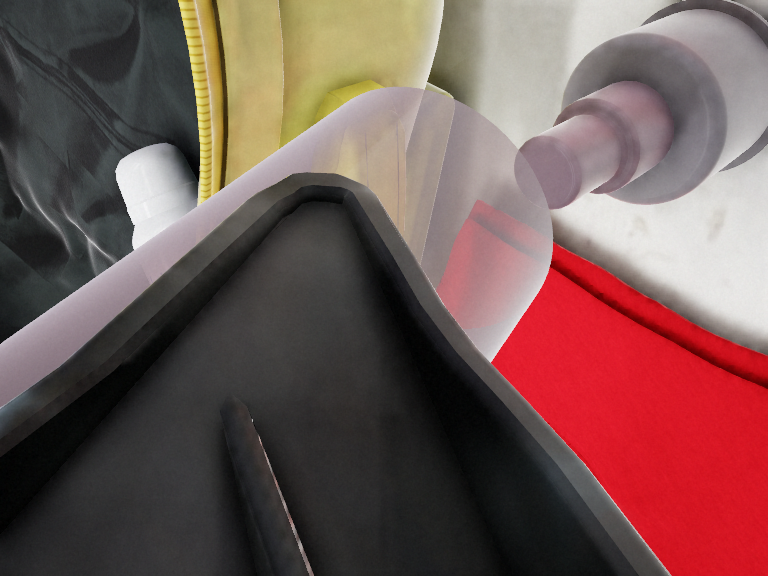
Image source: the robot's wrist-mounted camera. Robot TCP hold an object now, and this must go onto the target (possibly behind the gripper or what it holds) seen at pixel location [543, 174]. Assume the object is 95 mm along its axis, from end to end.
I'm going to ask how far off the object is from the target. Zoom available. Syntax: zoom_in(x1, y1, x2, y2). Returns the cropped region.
zoom_in(250, 10, 610, 370)
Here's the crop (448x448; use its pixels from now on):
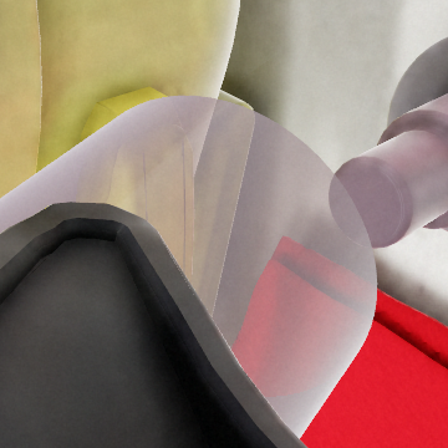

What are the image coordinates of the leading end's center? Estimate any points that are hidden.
(215, 258)

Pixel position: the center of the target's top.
(365, 205)

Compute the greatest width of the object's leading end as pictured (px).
339 px

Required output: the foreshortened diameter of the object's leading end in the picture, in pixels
256 px

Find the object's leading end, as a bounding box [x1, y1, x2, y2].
[76, 95, 376, 396]

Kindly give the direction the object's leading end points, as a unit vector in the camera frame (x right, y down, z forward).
[0.50, -0.54, 0.68]

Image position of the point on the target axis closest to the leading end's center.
(249, 270)

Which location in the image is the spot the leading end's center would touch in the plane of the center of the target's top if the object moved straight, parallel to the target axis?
(333, 196)

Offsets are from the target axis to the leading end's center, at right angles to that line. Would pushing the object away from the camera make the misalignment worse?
Yes

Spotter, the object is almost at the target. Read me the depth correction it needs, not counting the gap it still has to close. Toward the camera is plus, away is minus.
+4.9 mm

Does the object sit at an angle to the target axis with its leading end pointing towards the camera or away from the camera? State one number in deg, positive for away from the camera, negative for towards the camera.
5

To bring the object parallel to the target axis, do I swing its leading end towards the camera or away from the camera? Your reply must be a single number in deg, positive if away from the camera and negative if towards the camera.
-5

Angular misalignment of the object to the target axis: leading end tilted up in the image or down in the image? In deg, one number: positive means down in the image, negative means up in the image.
-12

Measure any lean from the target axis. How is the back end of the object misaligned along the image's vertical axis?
Tilted down
